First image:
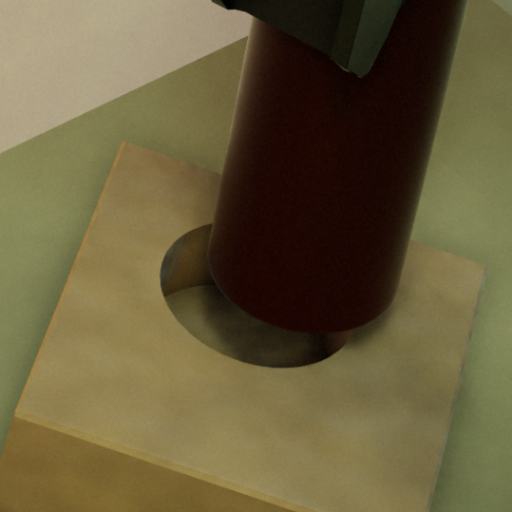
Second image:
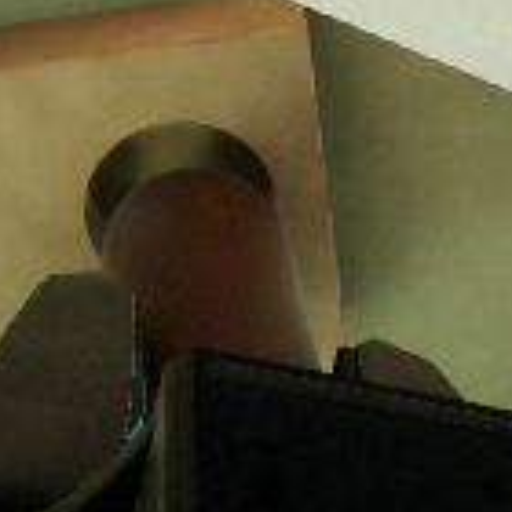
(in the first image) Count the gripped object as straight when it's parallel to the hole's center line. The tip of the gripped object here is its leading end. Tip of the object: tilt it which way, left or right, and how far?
6.2° to the left
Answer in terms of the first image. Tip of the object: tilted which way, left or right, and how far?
6.2° to the right
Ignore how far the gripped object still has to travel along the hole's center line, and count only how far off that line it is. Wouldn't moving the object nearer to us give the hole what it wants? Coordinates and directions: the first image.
Yes
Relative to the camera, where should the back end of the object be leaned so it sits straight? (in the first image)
Toward the camera
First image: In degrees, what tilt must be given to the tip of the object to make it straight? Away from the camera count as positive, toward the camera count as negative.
+1.9°
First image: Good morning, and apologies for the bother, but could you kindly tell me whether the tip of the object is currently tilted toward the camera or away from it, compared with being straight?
Toward
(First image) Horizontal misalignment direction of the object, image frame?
right
